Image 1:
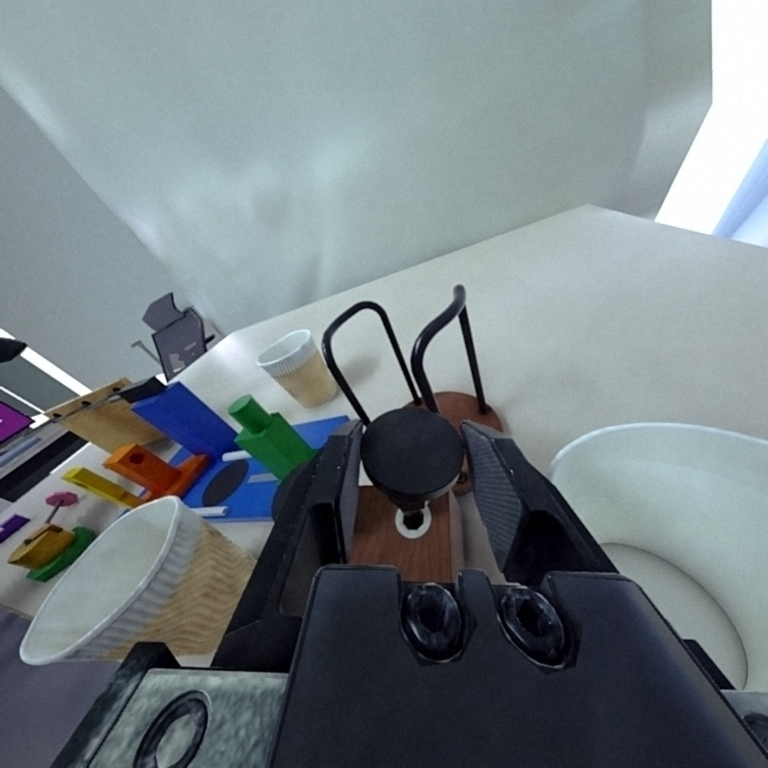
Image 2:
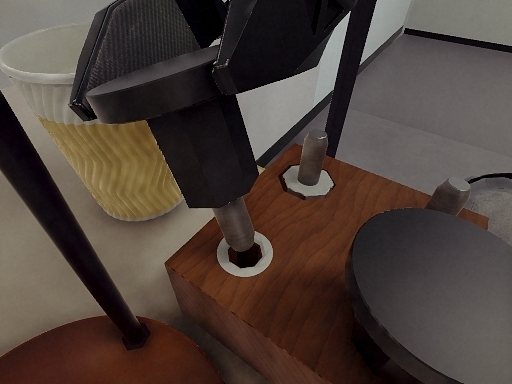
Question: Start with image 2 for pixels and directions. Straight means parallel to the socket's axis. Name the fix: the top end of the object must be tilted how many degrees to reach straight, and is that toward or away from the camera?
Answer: 11 degrees toward the camera

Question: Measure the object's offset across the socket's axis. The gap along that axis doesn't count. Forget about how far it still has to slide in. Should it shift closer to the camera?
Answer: No

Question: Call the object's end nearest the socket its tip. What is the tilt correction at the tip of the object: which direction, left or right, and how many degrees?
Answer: Left, 16°

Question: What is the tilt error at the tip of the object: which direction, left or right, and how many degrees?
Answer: Right, 16°
